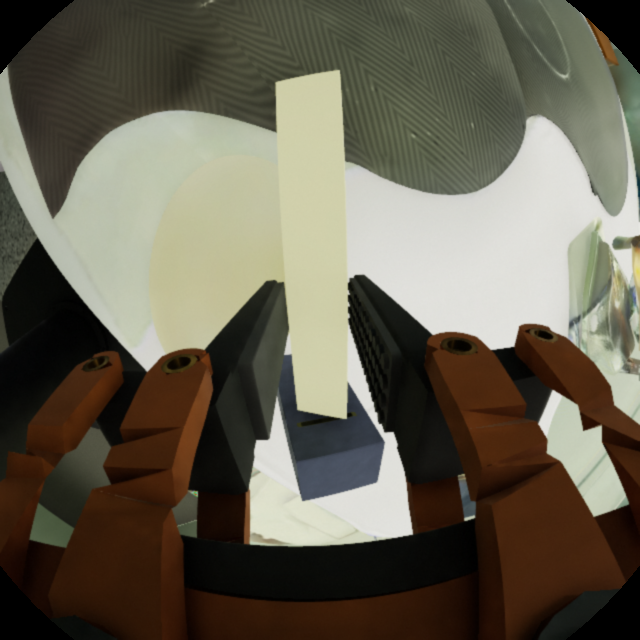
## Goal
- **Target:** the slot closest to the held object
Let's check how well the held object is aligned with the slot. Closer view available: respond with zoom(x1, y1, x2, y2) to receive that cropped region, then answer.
zoom(200, 240, 440, 480)
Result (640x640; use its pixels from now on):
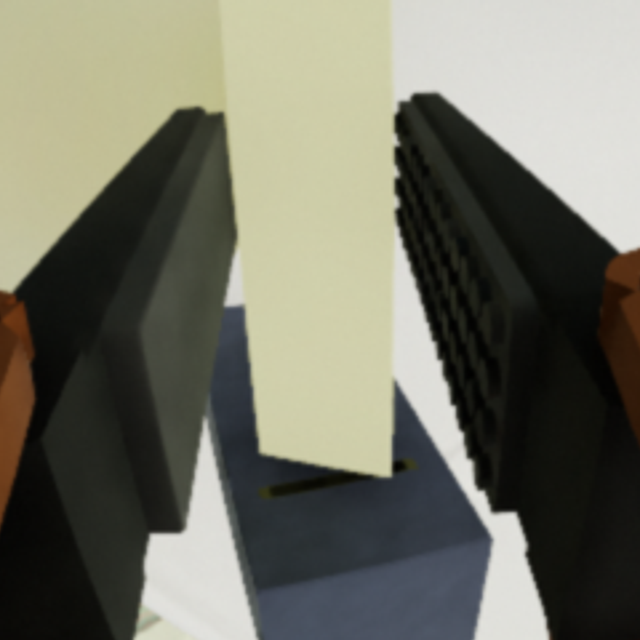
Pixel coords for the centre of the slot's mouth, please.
(339, 478)
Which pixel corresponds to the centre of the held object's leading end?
(324, 464)
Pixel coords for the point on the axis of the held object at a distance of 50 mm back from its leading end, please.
(312, 210)
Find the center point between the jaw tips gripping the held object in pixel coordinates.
(312, 173)
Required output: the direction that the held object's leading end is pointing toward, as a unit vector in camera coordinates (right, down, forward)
[0.04, 0.92, 0.38]
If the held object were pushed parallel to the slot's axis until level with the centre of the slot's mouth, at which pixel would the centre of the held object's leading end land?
(325, 478)
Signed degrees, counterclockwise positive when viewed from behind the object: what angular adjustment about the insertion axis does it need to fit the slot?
+33
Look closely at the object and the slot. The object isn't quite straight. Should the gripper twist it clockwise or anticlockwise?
anticlockwise
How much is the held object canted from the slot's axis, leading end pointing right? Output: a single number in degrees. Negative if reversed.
0
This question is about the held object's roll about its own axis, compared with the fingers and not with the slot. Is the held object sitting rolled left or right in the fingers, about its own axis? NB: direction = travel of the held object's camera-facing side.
Left
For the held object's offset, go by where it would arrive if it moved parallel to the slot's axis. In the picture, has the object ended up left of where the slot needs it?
Yes
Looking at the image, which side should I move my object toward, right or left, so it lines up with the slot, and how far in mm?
Right, 2.6 mm
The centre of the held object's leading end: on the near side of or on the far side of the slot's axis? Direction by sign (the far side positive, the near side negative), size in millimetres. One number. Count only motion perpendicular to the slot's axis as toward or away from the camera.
0.3
